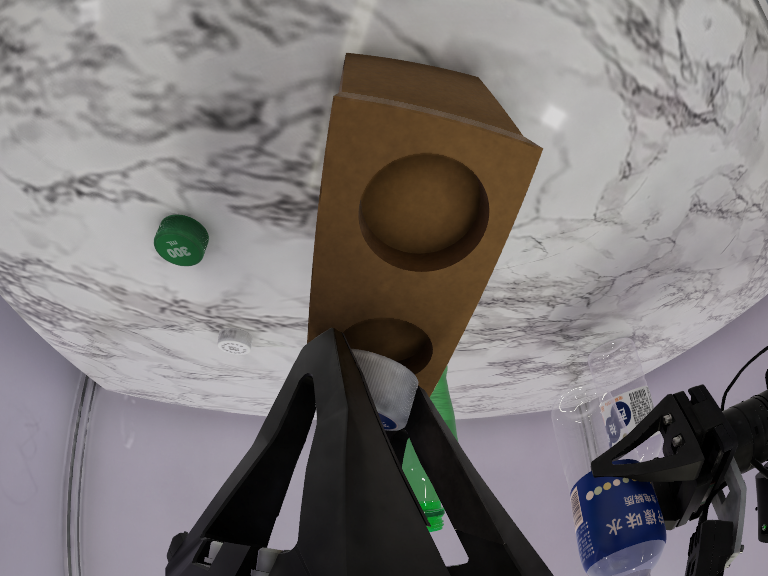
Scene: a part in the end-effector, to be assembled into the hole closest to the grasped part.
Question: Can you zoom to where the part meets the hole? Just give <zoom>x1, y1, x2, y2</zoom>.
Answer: <zoom>290, 250, 480, 440</zoom>
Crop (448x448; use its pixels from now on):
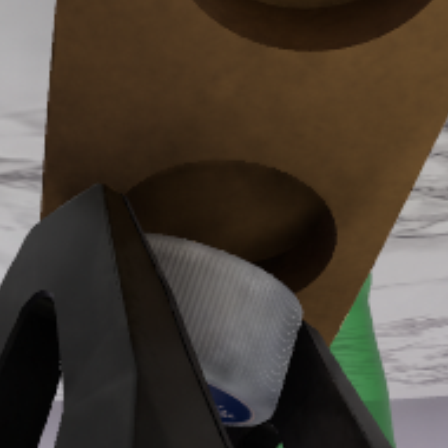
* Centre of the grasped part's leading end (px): (195, 288)
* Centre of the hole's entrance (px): (222, 243)
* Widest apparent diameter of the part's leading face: 222 px
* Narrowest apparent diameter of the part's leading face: 80 px
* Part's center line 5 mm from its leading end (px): (184, 320)
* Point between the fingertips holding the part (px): (193, 300)
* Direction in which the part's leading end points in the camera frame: [0.28, -0.77, 0.58]
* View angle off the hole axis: 49 degrees
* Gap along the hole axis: 5.9 mm
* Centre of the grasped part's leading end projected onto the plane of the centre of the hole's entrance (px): (196, 255)
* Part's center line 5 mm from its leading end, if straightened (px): (193, 317)
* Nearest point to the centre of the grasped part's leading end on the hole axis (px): (222, 276)
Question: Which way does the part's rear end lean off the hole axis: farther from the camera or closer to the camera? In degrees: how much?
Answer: 16 degrees farther
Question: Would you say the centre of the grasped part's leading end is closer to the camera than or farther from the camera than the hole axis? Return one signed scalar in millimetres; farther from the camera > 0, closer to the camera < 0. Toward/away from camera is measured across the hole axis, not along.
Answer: 2.8
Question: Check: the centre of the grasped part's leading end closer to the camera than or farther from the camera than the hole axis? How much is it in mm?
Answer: 2.8 mm farther
